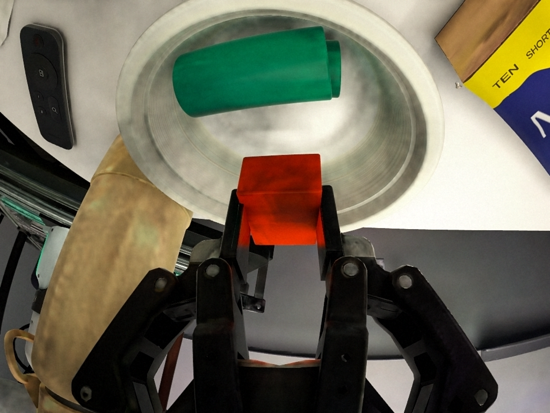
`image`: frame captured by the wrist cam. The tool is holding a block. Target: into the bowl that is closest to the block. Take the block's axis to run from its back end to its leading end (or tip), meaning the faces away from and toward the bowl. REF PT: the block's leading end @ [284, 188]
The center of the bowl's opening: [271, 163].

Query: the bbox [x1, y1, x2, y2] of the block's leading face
[242, 152, 320, 214]
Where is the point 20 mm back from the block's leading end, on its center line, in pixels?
[282, 223]
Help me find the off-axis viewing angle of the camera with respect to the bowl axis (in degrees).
49 degrees
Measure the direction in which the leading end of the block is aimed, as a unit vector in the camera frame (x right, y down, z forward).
[0.06, -0.84, 0.53]
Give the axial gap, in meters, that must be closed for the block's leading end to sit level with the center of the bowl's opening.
0.0034 m
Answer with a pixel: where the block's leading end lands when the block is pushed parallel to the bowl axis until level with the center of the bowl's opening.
[285, 182]
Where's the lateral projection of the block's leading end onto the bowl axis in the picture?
[270, 168]
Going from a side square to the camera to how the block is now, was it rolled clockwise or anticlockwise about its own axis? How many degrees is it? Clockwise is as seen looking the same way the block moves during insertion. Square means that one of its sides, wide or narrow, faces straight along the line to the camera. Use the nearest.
anticlockwise, 5 degrees
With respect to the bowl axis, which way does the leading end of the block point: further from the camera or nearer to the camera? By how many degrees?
further, 1 degree
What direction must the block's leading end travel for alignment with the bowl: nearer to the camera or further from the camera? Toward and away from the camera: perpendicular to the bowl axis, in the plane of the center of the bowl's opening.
nearer
